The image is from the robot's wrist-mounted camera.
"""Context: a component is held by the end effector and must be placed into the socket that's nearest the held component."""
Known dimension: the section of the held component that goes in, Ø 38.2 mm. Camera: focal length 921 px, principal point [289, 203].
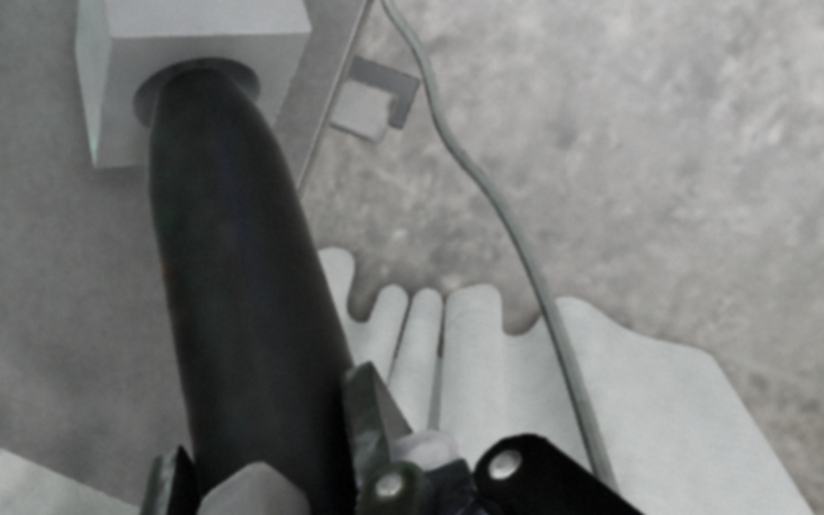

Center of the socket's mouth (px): [197, 98]
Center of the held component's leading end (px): [198, 97]
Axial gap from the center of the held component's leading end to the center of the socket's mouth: 4 mm
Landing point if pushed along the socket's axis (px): [195, 87]

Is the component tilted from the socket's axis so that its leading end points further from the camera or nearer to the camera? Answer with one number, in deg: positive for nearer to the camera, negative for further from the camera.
-13.7

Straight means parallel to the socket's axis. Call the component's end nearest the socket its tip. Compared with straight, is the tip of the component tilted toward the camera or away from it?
The tip is tilted 13.7° away from the camera.

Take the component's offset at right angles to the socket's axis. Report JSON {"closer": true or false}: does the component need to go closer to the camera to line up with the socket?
{"closer": false}

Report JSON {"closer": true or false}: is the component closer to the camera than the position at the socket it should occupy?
{"closer": true}
